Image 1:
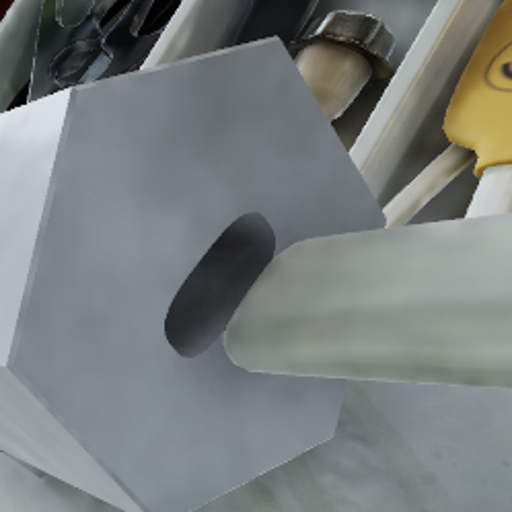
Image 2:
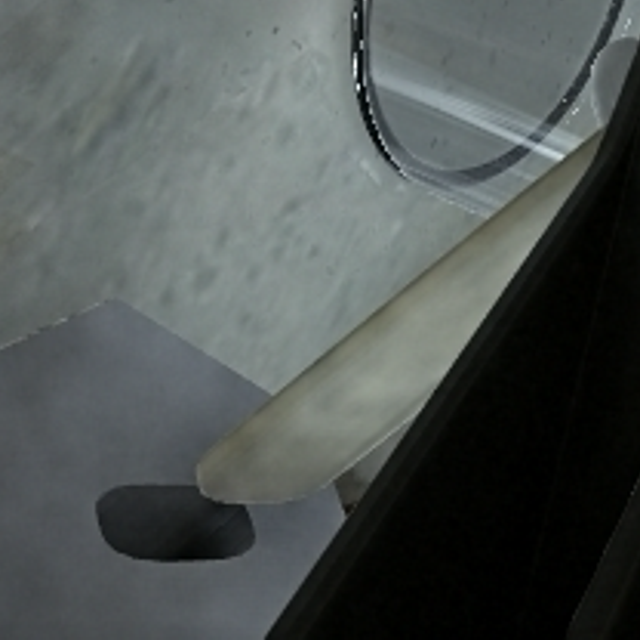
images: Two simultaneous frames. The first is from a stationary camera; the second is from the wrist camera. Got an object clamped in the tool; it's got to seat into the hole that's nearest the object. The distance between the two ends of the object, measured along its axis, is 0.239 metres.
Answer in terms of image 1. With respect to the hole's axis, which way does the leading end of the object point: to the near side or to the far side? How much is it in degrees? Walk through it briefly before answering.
If it were straight, the object would be seen about 50° from end-on
It's seen about 49° from end-on
Its back end leans 50 - 49 = 1° to the near side, so its leading end points to the far side
=> Far side, 1°

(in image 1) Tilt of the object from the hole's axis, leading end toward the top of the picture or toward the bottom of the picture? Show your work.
Leading end at x=257, y=304
10 mm back along its center line: x=344, y=301
If it were straight, that would be at x=345, y=310
The difference has a component of 9.1 px toward the top of the picture
At about 10.03 px/mm, that's 9.1 / 10.03 = 0.9 mm
Its back end leans asin(0.9 / 10) = 5° that way, so its leading end points toward the bottom of the picture
=> Down

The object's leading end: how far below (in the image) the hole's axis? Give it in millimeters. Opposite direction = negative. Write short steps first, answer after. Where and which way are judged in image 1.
Leading end at x=257, y=304, hole at x=221, y=283
Gap along the axis ≈ 7.5 mm
Pushed straight in, it lands at x=204, y=300
Its miss has a component of 17.6 px toward the bottom of the picture
Scale that way ≈ 8.04 px/mm
Offset = 17.6 / 8.04 = 2.2 mm
=> 2.2

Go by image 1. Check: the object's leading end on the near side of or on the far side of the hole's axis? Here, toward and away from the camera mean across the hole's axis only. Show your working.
Image 1: leading end at x=257, y=304, hole at x=221, y=283
Image 2: leading end at x=249, y=485, hole at x=179, y=522
Let g be the gap along the axis, d the offset away from image 1's camera, and s the offset downward in image 1
s ≈ 2.2 mm
In image 1 it looks 3.9 mm out along the axis: 0.74 g + 0.67 d - 0.01 s = 3.9
In image 2 it looks 2.2 mm across the axis (down is positive): -0.99 d - 0.14 s = 2.2
Solving: g = 7.6 mm, d = -2.5 mm
=> Near side
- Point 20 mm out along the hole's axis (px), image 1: x=392, y=290
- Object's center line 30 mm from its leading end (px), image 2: x=433, y=333
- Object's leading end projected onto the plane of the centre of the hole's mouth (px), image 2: x=204, y=525
